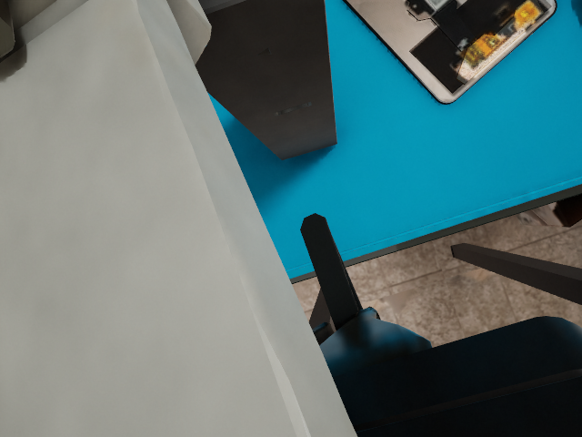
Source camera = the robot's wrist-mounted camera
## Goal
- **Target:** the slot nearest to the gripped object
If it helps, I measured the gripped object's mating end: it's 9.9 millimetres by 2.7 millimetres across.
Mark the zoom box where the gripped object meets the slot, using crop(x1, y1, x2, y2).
crop(160, 20, 460, 320)
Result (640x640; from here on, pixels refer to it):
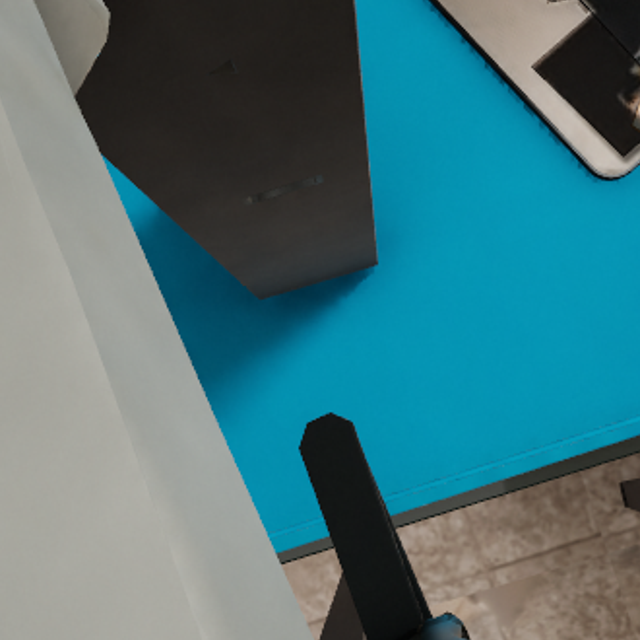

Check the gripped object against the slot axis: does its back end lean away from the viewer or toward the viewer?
Toward

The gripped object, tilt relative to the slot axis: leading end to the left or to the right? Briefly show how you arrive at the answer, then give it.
Leading end at (320, 415)
30 mm back along its center line: (393, 606)
If it were straight, that would be at (373, 608)
The difference has a component of 20.2 px to the right
At about 6.76 px/mm, that's 20.2 / 6.76 = 3.0 mm
Its back end leans asin(3.0 / 30) = 6° that way, so its leading end points to the left
Answer: Left

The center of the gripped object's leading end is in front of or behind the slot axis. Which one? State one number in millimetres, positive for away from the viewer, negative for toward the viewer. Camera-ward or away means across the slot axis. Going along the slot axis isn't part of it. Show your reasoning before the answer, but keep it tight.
Leading end at (320, 415), slot at (282, 190)
Gap along the axis ≈ 34.6 mm
Pushed straight in, it lands at (260, 197)
Its miss has a component of 0.2 px away from the viewer
Scale that way ≈ 1.93 px/mm
Offset = 0.2 / 1.93 = 0.1 mm
Answer: +0.1

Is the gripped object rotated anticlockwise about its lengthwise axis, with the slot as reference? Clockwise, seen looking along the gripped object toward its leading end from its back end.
Yes
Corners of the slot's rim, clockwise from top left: (246, 198), (315, 176), (317, 183), (250, 204)
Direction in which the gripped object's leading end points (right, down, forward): [-0.35, -0.93, 0.15]
